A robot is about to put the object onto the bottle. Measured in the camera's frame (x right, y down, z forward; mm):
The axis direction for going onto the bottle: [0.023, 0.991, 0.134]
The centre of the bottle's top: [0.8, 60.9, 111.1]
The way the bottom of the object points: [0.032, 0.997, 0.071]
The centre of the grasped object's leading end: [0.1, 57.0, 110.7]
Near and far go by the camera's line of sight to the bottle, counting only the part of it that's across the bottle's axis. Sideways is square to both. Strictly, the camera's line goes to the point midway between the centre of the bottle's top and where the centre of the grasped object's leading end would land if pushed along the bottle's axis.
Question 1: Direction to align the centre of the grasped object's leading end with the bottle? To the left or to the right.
right

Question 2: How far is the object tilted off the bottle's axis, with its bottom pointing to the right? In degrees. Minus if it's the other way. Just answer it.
0

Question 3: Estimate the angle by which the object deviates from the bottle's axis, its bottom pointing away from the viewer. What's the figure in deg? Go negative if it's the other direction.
-4
